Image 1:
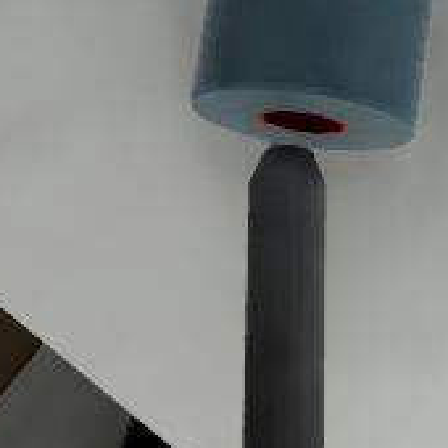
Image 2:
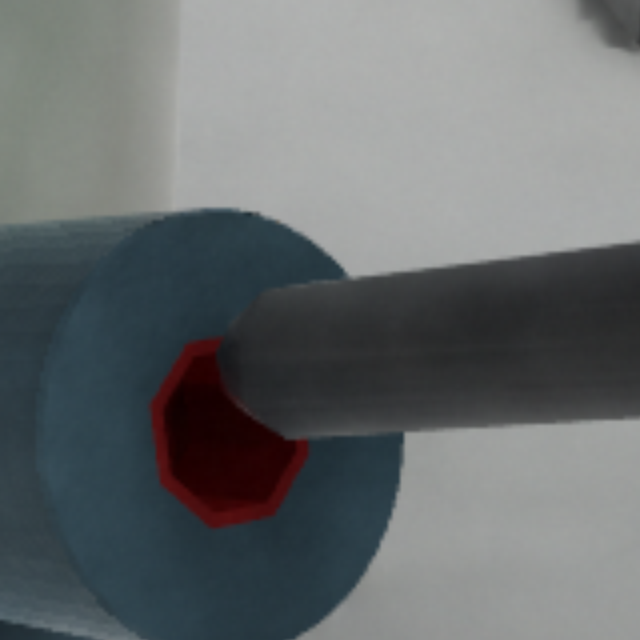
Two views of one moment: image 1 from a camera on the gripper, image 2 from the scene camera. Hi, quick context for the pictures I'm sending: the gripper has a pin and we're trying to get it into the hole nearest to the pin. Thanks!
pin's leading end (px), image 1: [288, 150]
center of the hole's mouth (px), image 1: [302, 122]
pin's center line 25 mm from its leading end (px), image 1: [284, 388]
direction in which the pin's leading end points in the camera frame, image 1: [0.02, -0.99, 0.16]
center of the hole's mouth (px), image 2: [230, 429]
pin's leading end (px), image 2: [249, 364]
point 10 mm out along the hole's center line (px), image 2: [332, 434]
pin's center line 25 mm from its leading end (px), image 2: [583, 333]
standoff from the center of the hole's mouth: 4.1 mm
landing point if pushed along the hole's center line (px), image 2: [209, 364]
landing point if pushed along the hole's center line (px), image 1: [293, 113]

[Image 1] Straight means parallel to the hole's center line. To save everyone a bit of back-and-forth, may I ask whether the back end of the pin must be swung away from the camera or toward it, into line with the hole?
Away

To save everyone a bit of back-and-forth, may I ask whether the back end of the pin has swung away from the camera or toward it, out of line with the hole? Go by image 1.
Toward

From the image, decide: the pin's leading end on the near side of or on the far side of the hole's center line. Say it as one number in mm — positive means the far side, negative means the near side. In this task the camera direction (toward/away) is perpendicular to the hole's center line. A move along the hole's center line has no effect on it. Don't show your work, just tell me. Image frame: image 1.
-3.7

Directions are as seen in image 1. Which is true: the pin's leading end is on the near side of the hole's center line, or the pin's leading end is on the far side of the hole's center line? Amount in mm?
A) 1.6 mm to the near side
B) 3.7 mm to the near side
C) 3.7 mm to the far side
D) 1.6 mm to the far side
B

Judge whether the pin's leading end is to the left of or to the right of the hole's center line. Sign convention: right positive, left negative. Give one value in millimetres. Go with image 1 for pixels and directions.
-1.1

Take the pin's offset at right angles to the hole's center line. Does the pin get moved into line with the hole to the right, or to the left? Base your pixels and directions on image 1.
right
